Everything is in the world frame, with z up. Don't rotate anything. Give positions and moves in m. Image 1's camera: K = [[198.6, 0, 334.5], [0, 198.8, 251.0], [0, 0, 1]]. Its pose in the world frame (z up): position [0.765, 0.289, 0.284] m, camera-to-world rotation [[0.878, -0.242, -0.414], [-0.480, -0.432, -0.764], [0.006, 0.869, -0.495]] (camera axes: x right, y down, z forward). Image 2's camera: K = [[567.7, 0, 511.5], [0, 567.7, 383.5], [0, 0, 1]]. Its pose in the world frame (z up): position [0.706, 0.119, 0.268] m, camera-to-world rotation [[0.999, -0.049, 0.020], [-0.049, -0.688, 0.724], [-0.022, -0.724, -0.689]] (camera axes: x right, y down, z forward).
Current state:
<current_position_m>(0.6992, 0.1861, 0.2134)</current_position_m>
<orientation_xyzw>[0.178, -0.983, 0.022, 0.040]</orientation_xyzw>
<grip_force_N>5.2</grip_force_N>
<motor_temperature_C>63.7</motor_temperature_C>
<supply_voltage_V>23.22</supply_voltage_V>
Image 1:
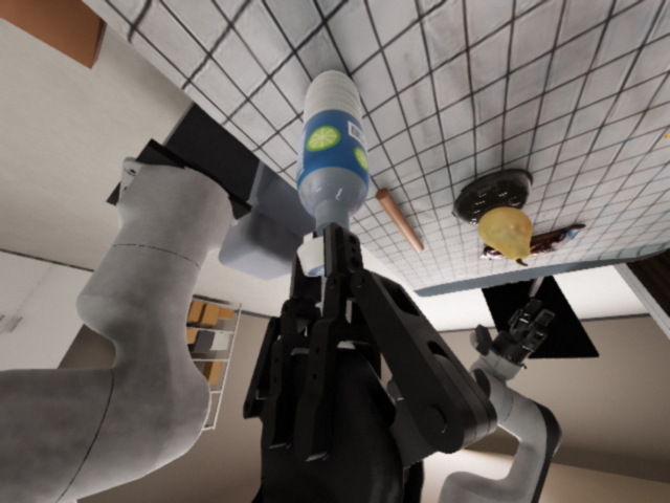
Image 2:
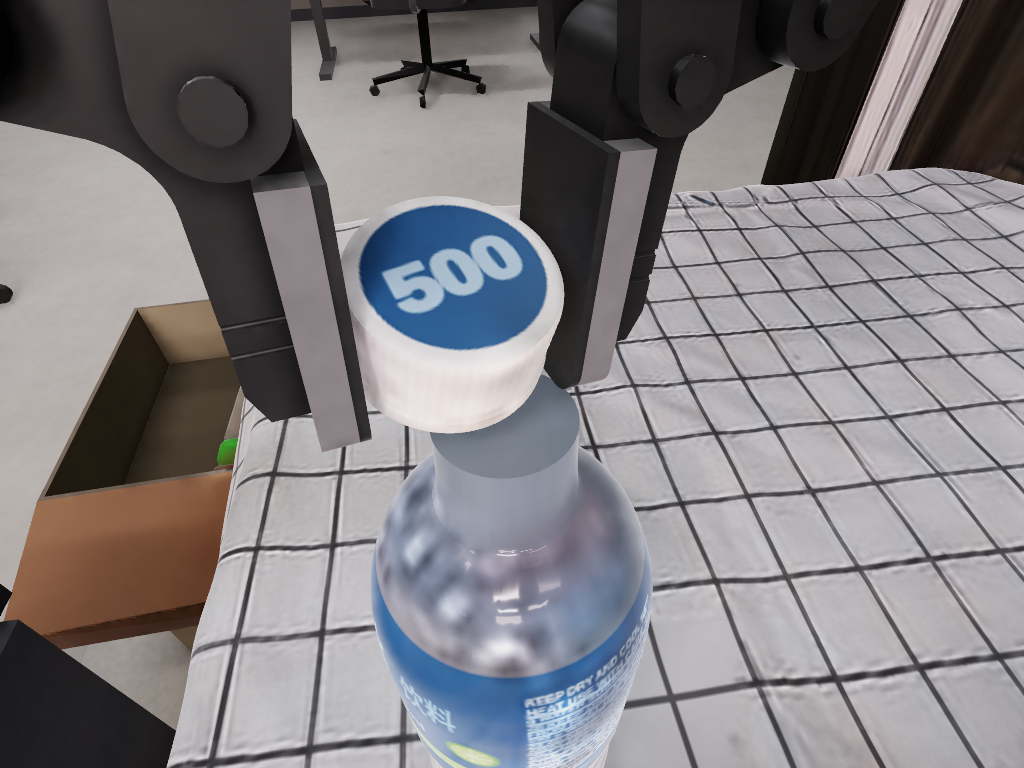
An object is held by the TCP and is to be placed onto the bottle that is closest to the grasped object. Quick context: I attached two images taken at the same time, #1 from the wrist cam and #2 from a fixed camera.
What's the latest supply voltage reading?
23.22 V
